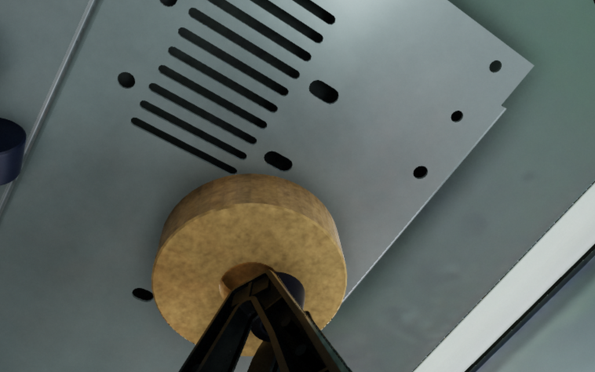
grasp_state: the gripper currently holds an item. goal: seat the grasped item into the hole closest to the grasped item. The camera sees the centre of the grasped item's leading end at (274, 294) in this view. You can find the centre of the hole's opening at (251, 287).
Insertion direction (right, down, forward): [-0.10, -0.50, 0.86]
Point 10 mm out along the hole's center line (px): (251, 309)
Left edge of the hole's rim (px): (219, 289)
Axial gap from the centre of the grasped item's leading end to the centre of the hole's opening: 7.1 mm
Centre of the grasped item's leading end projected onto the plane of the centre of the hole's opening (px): (273, 279)

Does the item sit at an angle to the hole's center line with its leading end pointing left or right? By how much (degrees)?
Right, 1.0°
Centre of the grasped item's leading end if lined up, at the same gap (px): (251, 302)
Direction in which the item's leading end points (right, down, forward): [-0.08, -0.52, 0.85]

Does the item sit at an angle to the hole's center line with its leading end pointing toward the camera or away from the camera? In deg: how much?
Toward, 0.9°

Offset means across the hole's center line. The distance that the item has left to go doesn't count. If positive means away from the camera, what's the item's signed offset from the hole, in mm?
-2.7 mm

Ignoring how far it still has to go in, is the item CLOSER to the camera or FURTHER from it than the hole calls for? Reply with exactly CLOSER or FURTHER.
CLOSER
